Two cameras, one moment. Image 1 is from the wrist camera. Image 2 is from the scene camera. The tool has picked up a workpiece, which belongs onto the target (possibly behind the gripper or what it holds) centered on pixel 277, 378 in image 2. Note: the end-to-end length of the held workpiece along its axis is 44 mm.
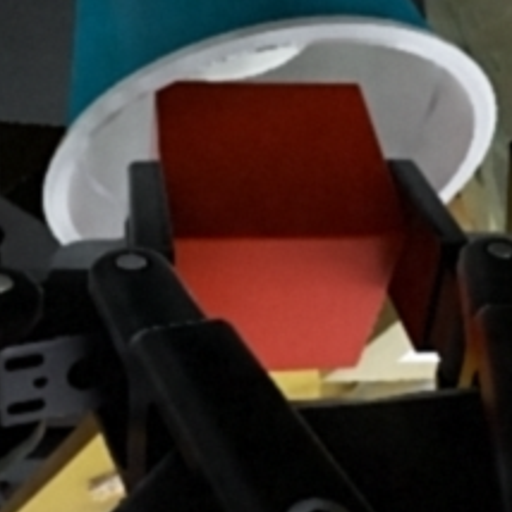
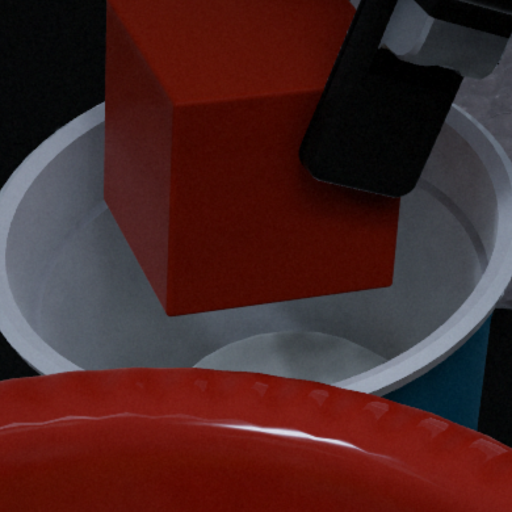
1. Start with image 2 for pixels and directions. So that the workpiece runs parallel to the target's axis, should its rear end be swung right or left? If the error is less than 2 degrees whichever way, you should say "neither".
left
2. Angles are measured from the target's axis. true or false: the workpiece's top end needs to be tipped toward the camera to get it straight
true
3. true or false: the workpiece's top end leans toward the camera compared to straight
false
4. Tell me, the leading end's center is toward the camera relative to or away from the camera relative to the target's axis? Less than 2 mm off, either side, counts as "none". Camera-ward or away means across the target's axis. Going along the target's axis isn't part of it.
away
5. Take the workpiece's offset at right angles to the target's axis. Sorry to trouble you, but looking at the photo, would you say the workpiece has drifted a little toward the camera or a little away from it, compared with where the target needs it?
away
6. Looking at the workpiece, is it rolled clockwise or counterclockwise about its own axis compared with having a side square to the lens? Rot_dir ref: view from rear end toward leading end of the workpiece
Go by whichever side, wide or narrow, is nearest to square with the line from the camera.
counterclockwise
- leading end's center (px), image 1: x=246, y=156
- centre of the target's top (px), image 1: x=243, y=47
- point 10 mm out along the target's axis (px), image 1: x=252, y=78
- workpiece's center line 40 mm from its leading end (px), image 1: x=269, y=297
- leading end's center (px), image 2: x=244, y=243
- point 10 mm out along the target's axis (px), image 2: x=272, y=341
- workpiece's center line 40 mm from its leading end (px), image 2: x=255, y=53
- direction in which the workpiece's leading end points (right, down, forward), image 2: [-0.06, 0.83, 0.56]
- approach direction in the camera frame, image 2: [0.09, 0.72, 0.69]
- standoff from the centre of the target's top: 31.4 mm
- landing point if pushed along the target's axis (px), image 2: x=262, y=362
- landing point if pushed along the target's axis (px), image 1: x=221, y=52
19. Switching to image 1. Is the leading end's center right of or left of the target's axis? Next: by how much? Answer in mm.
left, 5.7 mm
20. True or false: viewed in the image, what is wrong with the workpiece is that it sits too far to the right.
False
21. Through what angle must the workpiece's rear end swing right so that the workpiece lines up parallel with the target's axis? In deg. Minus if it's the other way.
3
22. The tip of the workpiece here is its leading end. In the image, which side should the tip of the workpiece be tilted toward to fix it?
Left
